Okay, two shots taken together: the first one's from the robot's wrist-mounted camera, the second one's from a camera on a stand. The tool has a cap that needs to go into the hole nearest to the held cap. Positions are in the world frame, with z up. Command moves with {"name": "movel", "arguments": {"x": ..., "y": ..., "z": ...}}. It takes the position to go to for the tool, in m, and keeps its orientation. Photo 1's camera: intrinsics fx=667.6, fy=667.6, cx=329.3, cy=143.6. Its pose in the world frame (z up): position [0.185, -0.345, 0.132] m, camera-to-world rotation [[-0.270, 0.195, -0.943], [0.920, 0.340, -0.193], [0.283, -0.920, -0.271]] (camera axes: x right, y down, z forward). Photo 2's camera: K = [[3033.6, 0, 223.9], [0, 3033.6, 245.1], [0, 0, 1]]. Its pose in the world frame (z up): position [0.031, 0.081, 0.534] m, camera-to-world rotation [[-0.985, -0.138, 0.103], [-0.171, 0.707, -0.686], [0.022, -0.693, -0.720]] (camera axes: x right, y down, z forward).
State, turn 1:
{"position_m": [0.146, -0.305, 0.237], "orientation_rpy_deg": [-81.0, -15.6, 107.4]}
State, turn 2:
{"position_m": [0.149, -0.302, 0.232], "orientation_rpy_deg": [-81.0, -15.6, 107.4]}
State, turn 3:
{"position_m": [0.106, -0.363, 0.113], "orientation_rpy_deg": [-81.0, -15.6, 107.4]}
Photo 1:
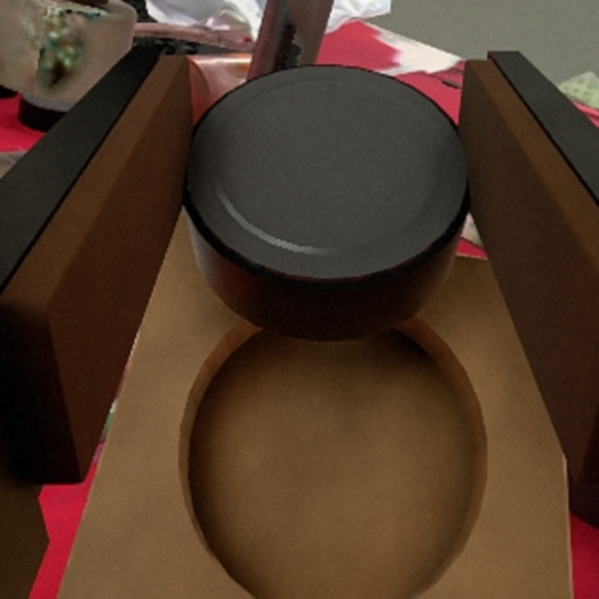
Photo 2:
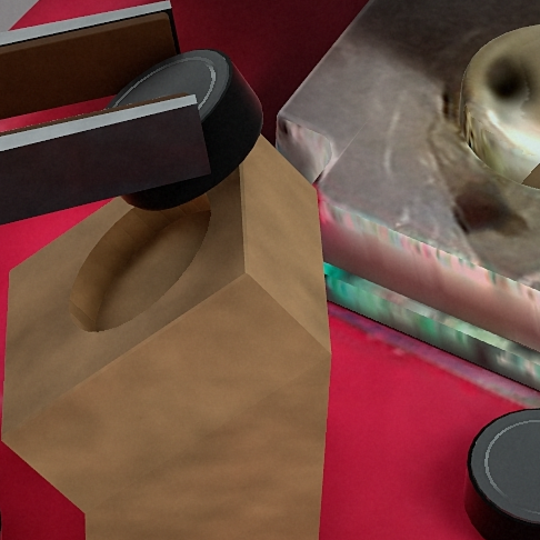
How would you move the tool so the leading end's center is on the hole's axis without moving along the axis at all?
{"name": "movel", "arguments": {"x": 0.122, "y": -0.352, "z": 0.099}}
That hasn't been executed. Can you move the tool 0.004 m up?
{"name": "movel", "arguments": {"x": 0.106, "y": -0.363, "z": 0.117}}
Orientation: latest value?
[-81.0, -15.6, 107.4]
